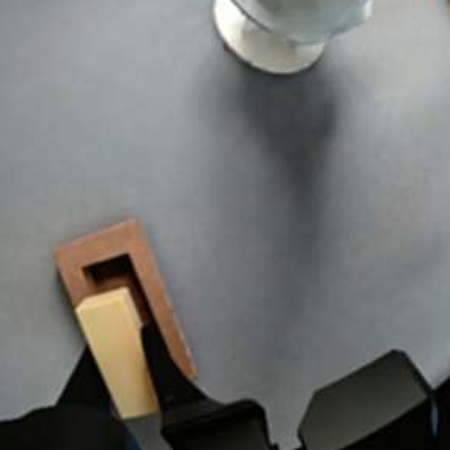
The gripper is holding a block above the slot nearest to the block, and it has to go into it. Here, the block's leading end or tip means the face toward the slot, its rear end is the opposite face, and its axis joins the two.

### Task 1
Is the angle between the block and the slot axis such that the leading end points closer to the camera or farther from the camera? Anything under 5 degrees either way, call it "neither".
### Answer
neither

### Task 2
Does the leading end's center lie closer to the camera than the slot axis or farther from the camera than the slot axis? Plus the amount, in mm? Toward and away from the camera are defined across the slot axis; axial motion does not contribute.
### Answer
Farther, 12 mm

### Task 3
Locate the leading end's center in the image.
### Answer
(127, 346)

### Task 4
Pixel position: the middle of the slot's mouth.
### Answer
(127, 315)

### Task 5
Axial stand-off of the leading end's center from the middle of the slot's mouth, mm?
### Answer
Hard to tell from this far: probably 0 to 16 mm. A closer look would help.

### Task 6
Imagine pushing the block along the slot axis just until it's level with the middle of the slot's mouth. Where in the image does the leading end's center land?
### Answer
(129, 339)

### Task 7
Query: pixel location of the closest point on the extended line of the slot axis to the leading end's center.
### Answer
(125, 322)
